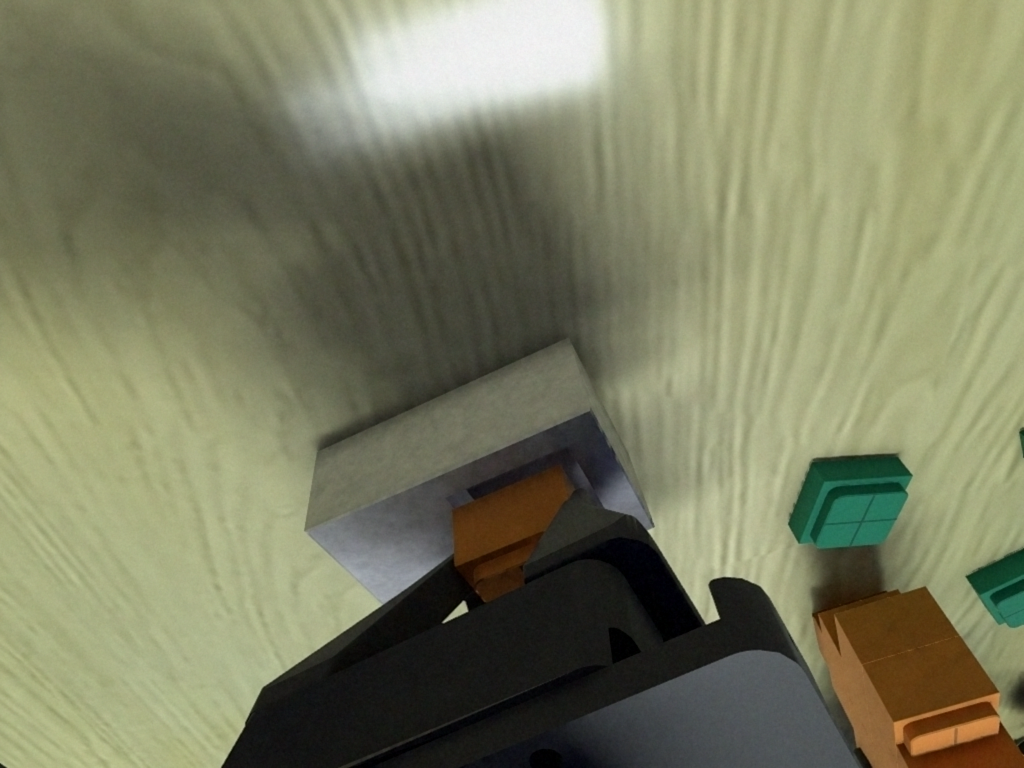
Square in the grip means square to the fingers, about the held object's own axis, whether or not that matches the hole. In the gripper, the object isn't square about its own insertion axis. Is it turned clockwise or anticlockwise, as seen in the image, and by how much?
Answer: clockwise, 5°

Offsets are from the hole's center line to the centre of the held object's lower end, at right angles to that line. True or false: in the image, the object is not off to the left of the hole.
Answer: False

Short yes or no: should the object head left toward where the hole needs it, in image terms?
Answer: No

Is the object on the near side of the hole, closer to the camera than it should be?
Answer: No

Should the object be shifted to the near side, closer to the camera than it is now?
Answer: Yes

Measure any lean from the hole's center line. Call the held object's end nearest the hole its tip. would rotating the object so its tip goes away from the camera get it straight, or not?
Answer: no
